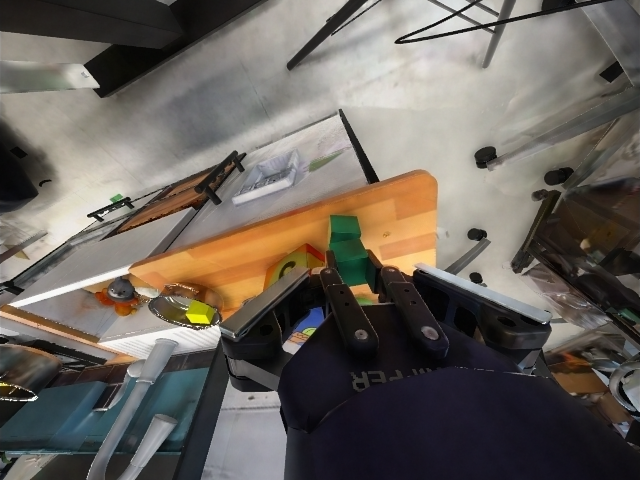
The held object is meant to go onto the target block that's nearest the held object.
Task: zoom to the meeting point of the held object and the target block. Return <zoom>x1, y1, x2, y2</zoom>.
<zoom>320, 190, 420, 290</zoom>
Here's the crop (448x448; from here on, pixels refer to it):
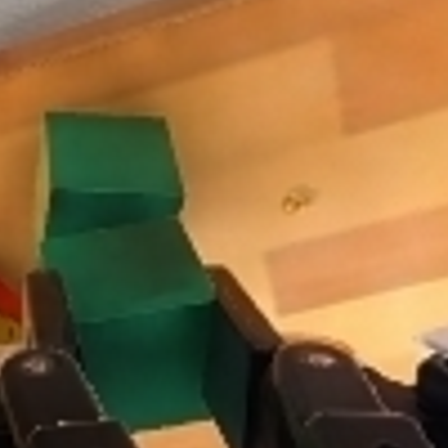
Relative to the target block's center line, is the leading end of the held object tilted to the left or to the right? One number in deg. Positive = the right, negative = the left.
-6
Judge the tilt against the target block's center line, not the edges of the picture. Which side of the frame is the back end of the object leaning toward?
Right
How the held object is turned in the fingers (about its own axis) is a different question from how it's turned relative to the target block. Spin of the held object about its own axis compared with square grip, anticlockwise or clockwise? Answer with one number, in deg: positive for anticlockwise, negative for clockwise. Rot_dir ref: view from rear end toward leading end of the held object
9
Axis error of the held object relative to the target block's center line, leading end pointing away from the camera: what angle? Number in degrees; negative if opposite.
10
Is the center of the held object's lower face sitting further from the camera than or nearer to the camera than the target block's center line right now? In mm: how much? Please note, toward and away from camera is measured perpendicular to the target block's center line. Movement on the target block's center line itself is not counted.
0 mm
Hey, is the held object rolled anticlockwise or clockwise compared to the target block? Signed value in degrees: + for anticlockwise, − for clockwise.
13
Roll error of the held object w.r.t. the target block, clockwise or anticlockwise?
Anticlockwise
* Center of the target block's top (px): (108, 242)
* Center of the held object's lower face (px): (114, 284)
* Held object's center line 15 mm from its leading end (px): (128, 328)
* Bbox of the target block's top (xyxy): [36, 188, 187, 290]
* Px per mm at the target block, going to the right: 4.5
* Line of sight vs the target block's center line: 44 degrees
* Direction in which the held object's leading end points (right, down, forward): [-0.08, -0.52, 0.85]
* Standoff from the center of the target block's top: 13 mm
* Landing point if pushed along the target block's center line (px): (108, 242)
